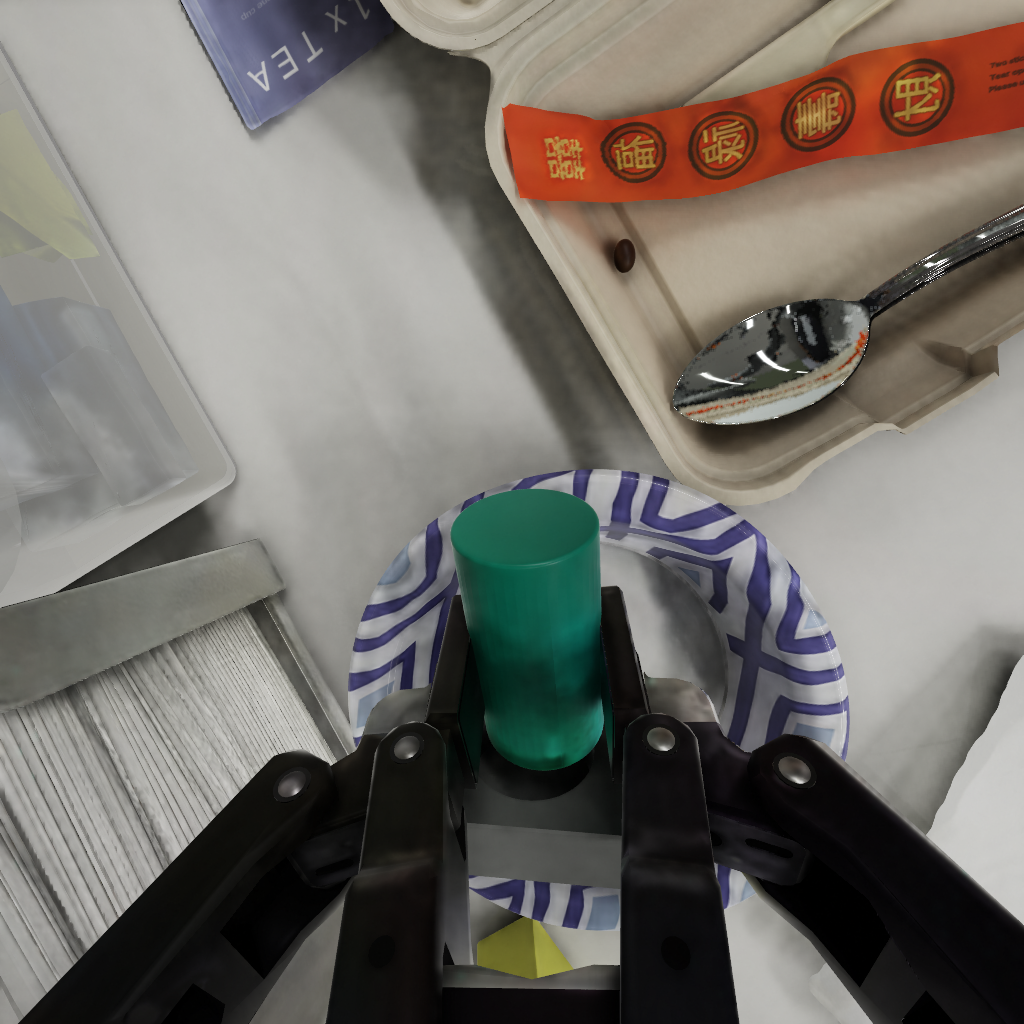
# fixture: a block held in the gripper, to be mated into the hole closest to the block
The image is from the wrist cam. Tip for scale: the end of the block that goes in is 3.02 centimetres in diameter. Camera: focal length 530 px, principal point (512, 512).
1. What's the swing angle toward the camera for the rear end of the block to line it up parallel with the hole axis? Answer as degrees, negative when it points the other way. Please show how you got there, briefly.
If it were straight, the block would be seen about 45° from end-on
It's seen about 39° from end-on
Its rear end leans 45 - 39 = 6° toward the camera, so its leading end points away from the camera
Answer: -6

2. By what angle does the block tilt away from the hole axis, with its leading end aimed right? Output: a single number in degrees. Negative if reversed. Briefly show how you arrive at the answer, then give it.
Leading end at (544, 718)
50 mm back along its center line: (529, 558)
If it were straight, that would be at (546, 545)
The difference has a component of 16.8 px left
At about 4.68 px/mm, that's 16.8 / 4.68 = 3.6 mm
Its rear end leans asin(3.6 / 50) = 4° that way, so its leading end points right
Answer: +4

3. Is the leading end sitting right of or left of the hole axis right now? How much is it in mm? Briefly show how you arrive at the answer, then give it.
Leading end at (544, 718), hole at (531, 744)
Gap along the axis ≈ 9.6 mm
Pushed straight in, it lands at (544, 745)
Its miss has a component of 12.4 px right
Scale that way ≈ 3.79 px/mm
Offset = 12.4 / 3.79 = 3.3 mm
Answer: right, 3.3 mm

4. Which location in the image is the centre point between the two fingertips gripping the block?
(538, 619)

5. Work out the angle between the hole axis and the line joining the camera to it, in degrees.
42°

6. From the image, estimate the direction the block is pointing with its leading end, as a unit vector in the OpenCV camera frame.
[0.09, 0.86, 0.50]
